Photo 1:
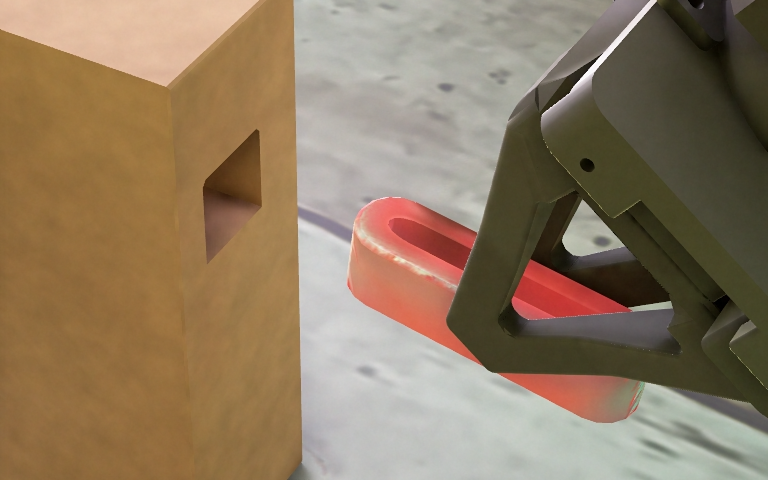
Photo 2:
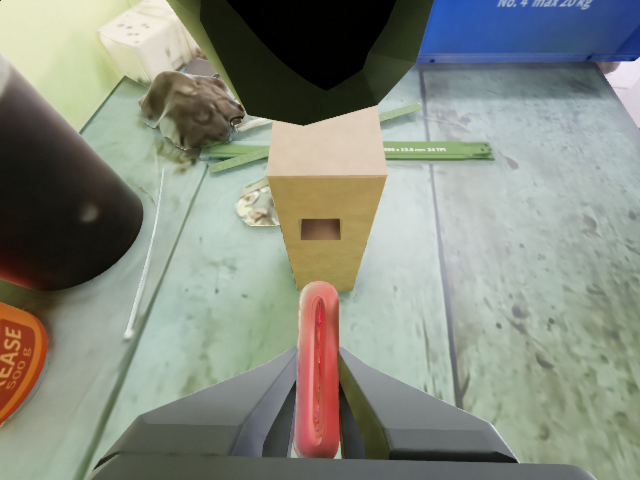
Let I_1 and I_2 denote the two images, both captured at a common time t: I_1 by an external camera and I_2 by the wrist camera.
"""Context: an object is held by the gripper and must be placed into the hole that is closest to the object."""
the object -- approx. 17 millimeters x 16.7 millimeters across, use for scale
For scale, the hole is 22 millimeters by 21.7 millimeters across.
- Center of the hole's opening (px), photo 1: (233, 195)
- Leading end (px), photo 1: (357, 234)
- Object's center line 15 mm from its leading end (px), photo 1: (420, 267)
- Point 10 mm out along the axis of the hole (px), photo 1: (274, 210)
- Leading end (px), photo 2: (320, 284)
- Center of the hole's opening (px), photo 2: (320, 230)
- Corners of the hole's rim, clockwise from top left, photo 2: (297, 218), (343, 218), (340, 240), (300, 240)
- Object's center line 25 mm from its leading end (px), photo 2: (319, 342)
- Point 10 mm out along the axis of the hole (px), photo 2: (320, 247)
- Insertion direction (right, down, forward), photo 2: [0.00, -0.88, 0.48]
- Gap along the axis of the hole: 0.0297 m
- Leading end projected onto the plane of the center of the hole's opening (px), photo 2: (320, 228)
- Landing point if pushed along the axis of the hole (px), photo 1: (232, 189)

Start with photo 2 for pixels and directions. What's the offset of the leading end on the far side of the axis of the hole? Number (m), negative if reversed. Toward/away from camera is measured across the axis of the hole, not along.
-0.0016

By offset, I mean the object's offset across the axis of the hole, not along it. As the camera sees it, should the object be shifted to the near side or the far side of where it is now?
the far side

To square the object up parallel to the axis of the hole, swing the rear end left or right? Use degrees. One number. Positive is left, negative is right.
-1

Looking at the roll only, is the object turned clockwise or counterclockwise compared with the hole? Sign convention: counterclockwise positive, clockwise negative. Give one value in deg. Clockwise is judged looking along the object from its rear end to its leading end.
3

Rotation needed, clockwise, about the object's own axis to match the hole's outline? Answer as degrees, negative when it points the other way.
3

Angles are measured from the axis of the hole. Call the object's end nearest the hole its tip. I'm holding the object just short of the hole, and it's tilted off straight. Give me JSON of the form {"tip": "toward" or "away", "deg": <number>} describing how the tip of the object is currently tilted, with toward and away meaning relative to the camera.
{"tip": "toward", "deg": 8}

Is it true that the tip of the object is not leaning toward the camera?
No

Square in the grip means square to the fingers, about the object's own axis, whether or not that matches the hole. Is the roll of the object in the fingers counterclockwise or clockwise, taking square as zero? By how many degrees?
4 degrees counterclockwise

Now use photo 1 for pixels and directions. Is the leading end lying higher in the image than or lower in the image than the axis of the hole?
Higher
